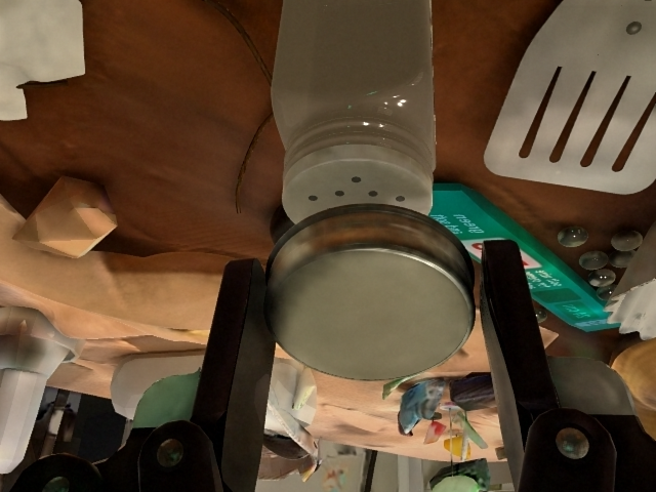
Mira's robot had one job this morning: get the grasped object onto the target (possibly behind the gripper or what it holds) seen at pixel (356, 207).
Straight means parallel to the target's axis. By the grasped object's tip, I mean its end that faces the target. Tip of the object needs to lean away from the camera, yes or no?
No
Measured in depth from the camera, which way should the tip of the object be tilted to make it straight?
Toward the camera
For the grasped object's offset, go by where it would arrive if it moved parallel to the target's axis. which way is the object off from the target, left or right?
right
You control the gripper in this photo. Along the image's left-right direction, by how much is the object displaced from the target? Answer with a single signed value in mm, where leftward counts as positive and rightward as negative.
-3.2 mm
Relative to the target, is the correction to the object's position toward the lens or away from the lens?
Away from the lens
